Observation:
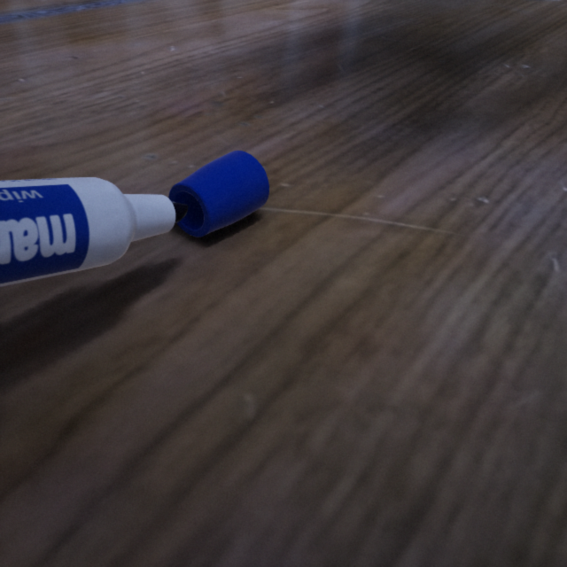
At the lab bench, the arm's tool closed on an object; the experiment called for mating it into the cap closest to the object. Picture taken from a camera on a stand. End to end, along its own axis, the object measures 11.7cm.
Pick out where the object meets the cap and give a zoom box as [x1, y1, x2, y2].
[40, 110, 270, 340]
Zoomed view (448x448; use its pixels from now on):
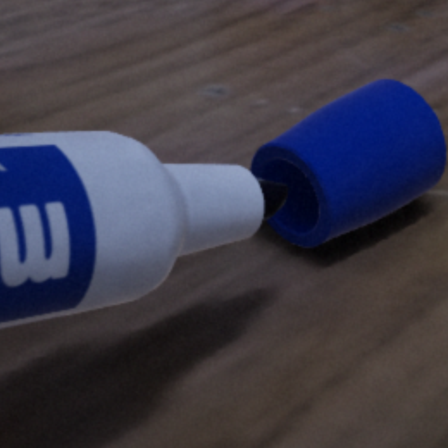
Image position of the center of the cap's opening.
(288, 197)
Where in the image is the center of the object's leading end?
(285, 199)
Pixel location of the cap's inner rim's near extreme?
(310, 185)
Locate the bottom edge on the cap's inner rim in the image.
(308, 231)
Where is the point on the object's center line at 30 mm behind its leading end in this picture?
(85, 225)
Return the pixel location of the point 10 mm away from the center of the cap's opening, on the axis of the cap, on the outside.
(234, 226)
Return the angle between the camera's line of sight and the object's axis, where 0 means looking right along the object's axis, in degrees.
43 deg
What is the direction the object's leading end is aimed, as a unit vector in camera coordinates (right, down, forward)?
[0.55, -0.19, 0.81]
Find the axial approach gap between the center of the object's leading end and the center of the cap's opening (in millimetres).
7 mm
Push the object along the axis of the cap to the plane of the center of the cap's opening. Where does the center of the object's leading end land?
(323, 179)
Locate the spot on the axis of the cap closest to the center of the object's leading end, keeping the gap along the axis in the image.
(251, 217)
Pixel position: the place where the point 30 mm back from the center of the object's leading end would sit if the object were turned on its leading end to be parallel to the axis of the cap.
(88, 305)
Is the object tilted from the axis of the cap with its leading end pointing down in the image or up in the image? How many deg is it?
down, 14 deg
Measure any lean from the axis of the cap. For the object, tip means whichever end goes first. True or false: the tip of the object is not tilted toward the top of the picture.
True
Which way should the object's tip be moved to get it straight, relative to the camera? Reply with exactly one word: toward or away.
toward
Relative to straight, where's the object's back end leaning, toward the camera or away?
It's leaning toward the camera.
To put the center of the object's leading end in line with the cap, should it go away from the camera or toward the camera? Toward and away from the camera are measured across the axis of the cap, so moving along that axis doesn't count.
away
